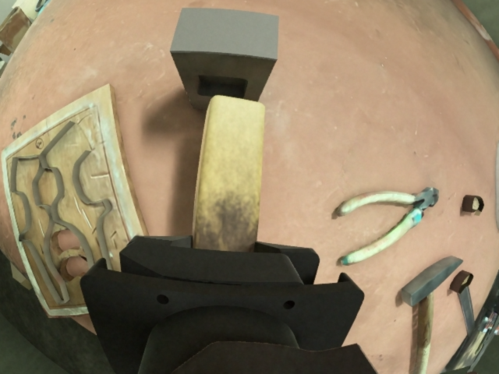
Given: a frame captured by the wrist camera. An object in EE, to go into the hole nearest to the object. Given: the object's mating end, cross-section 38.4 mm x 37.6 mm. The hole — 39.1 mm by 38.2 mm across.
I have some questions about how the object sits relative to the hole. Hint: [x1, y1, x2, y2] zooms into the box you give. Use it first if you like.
[90, 20, 320, 250]
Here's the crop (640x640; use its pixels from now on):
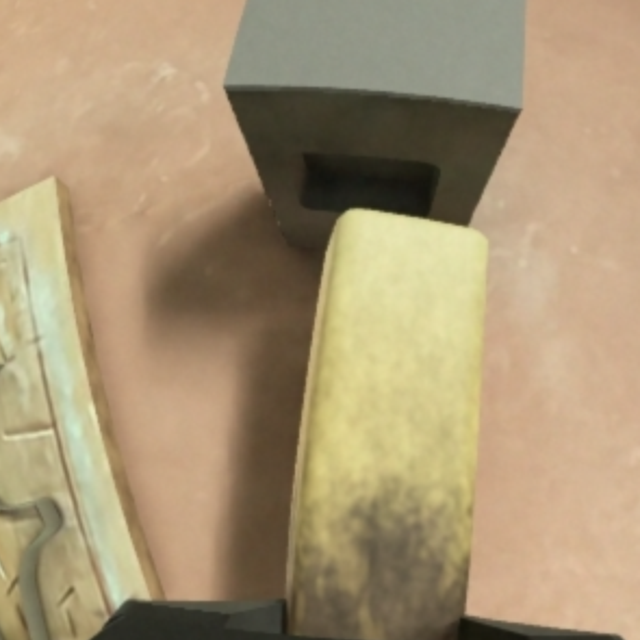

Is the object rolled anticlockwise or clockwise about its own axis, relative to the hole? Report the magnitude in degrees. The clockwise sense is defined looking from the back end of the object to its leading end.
Clockwise, 9 degrees

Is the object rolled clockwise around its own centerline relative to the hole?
Yes

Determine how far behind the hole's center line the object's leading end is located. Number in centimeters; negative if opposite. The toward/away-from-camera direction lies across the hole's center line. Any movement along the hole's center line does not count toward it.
-0.22

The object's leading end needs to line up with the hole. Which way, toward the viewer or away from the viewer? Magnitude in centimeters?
Away, 0.22 cm

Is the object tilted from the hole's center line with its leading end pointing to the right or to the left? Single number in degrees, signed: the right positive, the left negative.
1

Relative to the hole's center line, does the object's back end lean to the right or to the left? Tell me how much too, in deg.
Left, 1 degree
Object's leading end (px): (402, 239)
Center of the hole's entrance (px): (364, 188)
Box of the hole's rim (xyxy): [284, 151, 443, 220]
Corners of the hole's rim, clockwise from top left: (284, 151), (443, 163), (428, 220), (301, 209)
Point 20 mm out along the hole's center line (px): (355, 257)
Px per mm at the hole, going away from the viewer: 1.5
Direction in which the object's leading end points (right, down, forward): [0.09, -1.00, 0.00]
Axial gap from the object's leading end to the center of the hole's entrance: 1.48 cm
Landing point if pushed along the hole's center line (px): (407, 189)
